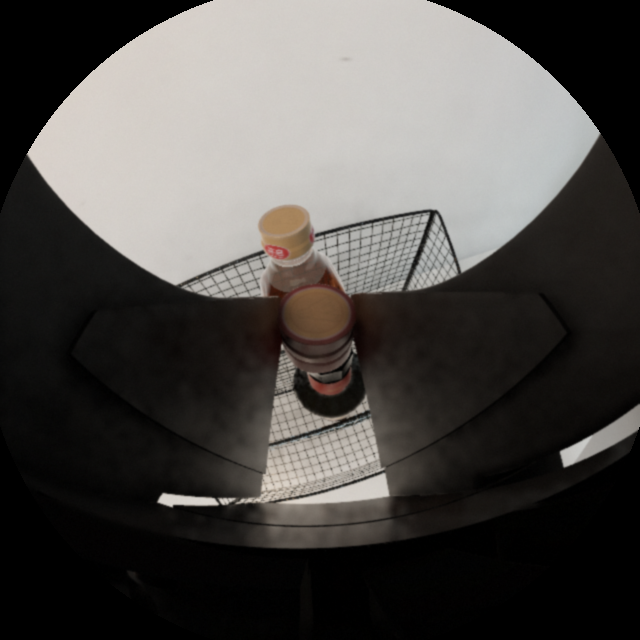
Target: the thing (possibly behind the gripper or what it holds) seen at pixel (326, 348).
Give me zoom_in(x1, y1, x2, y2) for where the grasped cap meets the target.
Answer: zoom_in(250, 280, 380, 410)
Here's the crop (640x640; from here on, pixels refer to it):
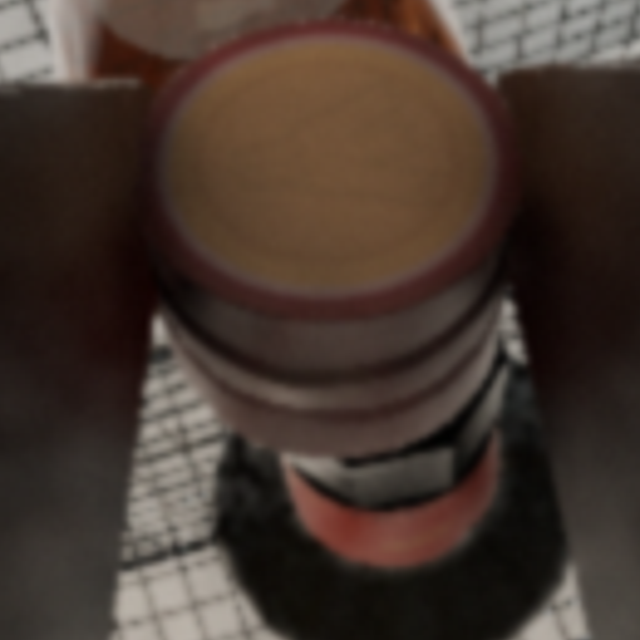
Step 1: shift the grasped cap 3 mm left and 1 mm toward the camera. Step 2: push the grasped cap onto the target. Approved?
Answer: Not yet. That move goes the wrong way. Swing the grasped cap's back end 5.4 degrees left and 11.2 degrees toward the camera, pivoting on its lower end. Move the grasped cap 3 mm right and 1 mm toward the camera. Then guide it straight on.
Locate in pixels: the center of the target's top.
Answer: (374, 338)
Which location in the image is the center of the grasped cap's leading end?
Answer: (334, 317)
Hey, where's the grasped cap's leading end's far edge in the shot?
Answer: (306, 191)
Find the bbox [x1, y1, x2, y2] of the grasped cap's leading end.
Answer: [172, 189, 497, 466]
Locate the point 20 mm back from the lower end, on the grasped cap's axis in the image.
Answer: (327, 187)
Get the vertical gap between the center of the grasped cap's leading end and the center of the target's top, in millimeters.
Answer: 5 mm
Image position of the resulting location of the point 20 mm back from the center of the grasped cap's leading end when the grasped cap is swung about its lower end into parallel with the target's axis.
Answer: (312, 231)
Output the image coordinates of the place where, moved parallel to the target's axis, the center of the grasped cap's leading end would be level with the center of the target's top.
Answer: (338, 335)
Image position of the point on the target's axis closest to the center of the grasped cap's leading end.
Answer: (371, 319)
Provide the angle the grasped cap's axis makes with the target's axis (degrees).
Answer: 12.4 degrees
